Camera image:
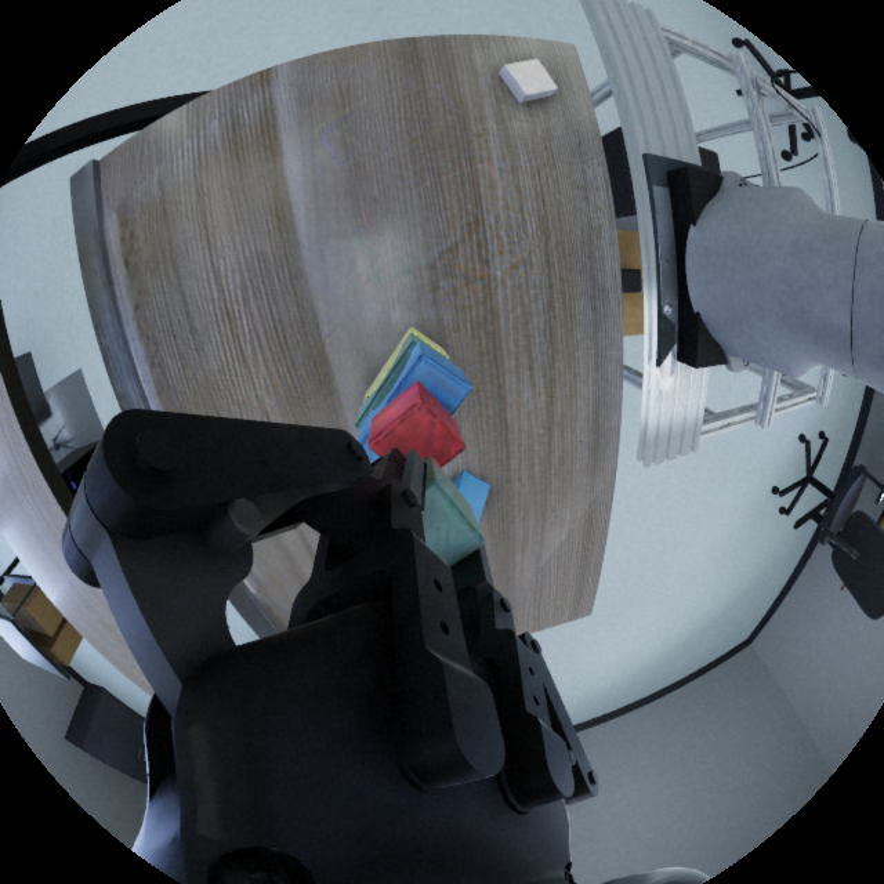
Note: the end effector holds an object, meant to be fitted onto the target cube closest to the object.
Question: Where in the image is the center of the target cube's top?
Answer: [417, 448]
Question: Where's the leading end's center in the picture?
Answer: [421, 503]
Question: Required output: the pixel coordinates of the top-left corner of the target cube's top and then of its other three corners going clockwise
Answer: [366, 446], [421, 400], [467, 449], [413, 490]
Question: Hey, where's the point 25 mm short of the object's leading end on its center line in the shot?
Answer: [425, 534]
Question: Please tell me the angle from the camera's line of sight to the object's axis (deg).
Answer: 25.0°
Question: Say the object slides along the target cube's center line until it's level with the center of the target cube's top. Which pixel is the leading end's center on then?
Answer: [419, 486]
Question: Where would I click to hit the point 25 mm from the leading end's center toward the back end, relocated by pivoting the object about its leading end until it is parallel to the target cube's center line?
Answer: [426, 545]
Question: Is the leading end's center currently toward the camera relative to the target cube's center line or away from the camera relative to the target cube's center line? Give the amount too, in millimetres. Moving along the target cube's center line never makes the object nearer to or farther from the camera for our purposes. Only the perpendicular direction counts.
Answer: Away, 18.3 mm
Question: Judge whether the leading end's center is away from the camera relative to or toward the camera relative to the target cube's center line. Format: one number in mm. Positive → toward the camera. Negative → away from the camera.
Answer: -18.3
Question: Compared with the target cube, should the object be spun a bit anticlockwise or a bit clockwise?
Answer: anticlockwise
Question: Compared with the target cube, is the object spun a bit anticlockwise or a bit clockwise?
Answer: clockwise
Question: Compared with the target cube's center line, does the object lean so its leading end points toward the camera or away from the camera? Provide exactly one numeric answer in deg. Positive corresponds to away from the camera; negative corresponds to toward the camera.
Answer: +11.1
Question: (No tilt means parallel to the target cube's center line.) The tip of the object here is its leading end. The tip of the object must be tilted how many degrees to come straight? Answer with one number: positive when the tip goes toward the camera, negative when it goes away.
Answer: +11.1°
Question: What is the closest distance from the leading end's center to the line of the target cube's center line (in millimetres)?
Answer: 18.3 mm
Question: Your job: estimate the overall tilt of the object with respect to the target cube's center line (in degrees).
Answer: 11.1°
